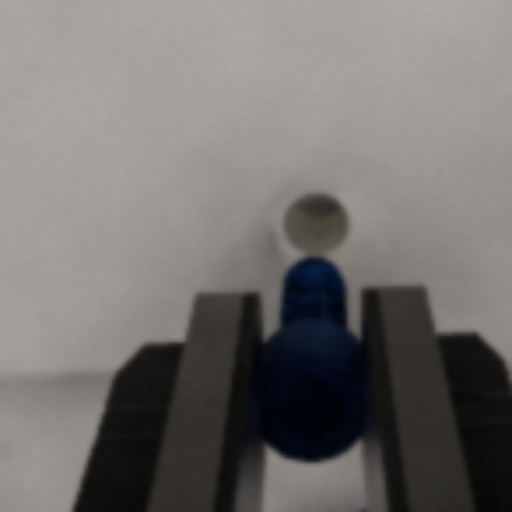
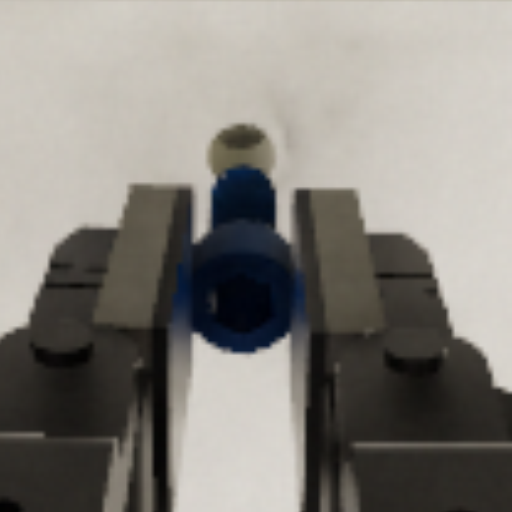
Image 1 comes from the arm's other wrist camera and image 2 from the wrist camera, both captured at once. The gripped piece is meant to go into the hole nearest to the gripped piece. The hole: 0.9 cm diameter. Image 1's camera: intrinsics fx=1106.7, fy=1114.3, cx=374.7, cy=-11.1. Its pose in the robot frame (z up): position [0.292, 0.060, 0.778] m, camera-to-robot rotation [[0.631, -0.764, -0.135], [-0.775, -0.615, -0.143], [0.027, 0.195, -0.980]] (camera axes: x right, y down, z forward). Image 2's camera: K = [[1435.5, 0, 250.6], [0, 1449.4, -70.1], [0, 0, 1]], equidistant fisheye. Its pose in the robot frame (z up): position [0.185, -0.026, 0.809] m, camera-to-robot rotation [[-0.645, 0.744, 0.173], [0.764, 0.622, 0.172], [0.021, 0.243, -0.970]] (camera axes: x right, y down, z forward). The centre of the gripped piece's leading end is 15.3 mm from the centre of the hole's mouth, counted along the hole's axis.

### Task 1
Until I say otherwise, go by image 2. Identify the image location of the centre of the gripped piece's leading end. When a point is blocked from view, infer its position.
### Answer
(243, 193)

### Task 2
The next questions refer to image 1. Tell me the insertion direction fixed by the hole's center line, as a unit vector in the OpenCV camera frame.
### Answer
[-0.03, -0.20, 0.98]

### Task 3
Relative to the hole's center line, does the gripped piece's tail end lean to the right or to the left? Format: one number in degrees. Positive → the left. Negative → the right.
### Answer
-1

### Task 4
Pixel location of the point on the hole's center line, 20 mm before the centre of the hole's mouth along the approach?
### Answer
(312, 291)

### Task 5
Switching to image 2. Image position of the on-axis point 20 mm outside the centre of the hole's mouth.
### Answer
(244, 222)

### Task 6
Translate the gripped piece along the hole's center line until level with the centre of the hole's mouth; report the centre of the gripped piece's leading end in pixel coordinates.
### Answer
(241, 145)

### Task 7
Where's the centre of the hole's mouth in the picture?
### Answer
(242, 156)

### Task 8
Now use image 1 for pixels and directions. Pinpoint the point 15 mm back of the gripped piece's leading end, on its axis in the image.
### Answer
(313, 346)

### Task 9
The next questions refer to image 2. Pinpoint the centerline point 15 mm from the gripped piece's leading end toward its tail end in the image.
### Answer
(242, 249)

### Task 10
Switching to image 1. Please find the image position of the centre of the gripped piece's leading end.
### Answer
(314, 286)

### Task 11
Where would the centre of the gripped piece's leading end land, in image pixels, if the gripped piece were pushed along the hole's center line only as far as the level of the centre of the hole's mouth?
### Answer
(317, 235)

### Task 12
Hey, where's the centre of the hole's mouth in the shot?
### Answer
(316, 224)

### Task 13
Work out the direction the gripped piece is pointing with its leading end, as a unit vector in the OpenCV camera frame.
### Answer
[-0.05, -0.19, 0.98]

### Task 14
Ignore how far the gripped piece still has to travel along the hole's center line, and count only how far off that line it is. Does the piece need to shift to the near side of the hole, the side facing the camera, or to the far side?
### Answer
near

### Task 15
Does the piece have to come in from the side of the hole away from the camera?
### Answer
Yes

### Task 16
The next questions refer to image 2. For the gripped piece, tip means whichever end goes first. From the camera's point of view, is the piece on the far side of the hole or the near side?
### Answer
The near side

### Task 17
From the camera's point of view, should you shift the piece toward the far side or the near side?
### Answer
The far side
